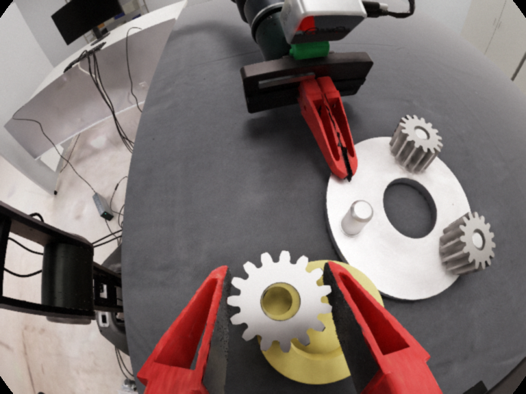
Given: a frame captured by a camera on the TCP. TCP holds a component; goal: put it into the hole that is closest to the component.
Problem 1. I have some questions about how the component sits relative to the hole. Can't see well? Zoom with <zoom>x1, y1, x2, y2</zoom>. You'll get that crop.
<zoom>140, 114, 420, 394</zoom>
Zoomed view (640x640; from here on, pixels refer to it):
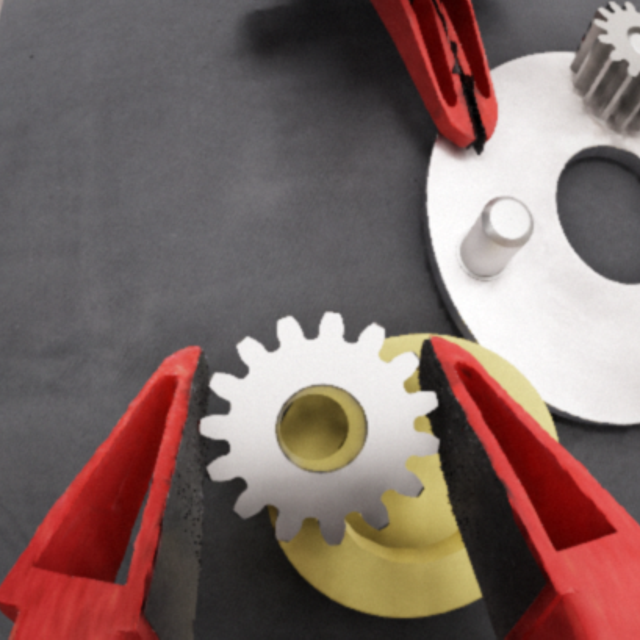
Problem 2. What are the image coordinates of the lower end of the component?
(314, 427)
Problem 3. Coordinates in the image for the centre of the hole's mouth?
(420, 480)
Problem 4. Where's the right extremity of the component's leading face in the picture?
(409, 422)
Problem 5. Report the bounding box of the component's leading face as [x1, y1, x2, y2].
[218, 334, 408, 518]
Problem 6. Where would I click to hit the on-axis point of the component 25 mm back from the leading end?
(321, 428)
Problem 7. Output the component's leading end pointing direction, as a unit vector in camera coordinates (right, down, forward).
[0.01, 0.45, 0.89]
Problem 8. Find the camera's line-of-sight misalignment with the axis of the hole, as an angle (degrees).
12°
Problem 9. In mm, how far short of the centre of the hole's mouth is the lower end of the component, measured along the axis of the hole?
Hard to tell from nearly end-on: about 0 to 13 mm. A look from the side would help.
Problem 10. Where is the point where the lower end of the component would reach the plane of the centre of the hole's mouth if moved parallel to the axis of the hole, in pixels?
(315, 426)
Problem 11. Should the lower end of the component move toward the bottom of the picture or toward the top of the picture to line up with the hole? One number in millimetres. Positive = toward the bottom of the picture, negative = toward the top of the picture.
15
